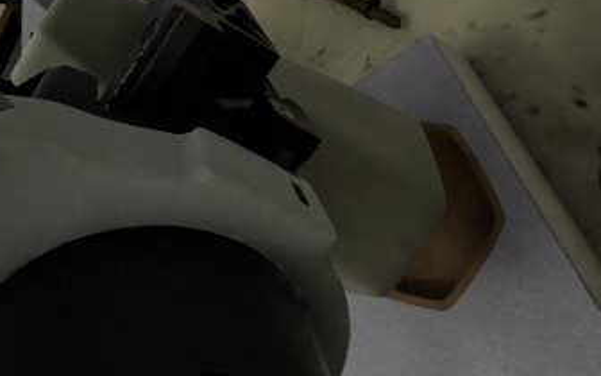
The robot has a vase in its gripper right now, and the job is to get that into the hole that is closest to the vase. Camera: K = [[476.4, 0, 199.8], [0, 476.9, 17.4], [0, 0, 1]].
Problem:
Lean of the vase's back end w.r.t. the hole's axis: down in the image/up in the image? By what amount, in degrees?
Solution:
Up, 7°
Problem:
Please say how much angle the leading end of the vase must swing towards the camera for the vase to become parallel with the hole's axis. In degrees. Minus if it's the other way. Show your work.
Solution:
If it were straight, the vase would be seen about 36° from end-on
It's seen about 51° from end-on
Its back end leans 51 - 36 = 15° away from the camera, so its leading end points towards the camera
=> -15
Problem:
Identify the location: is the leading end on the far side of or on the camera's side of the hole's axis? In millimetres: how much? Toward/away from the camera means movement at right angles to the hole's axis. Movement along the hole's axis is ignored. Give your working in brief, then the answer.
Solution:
Leading end at (369, 201), hole at (403, 205)
Gap along the axis ≈ 35.9 mm
Pushed straight in, it lands at (418, 219)
Its miss has a component of 18.4 px towards the camera
Scale that way ≈ 2.19 px/mm
Offset = 18.4 / 2.19 = 8.4 mm
=> Camera's side, 8.4 mm
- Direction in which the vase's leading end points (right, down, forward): [0.84, 0.50, 0.22]
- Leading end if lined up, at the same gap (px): (354, 186)
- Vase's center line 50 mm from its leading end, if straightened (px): (283, 168)
